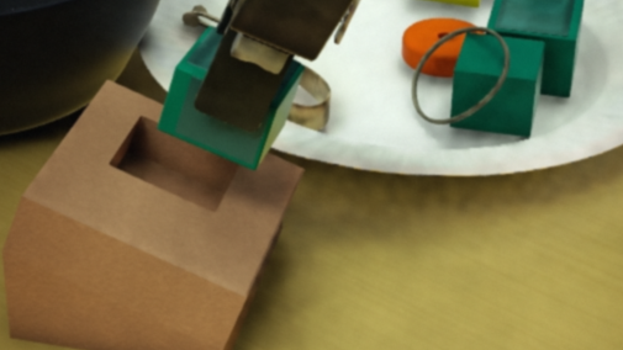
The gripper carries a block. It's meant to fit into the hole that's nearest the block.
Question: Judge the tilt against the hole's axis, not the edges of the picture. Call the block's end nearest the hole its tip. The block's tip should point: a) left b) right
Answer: a
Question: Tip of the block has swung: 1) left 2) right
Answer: 2
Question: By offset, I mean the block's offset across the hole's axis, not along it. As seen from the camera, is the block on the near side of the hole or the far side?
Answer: far
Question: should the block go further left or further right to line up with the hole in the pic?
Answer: further left
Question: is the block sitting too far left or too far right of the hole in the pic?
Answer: too far right
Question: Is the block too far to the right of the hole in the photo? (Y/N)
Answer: Y
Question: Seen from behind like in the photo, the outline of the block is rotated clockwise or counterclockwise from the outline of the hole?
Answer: clockwise
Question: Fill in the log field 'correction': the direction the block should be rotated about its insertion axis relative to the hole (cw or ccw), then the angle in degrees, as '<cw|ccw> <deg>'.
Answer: ccw 3
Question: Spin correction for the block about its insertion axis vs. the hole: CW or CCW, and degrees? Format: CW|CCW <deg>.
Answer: CCW 3
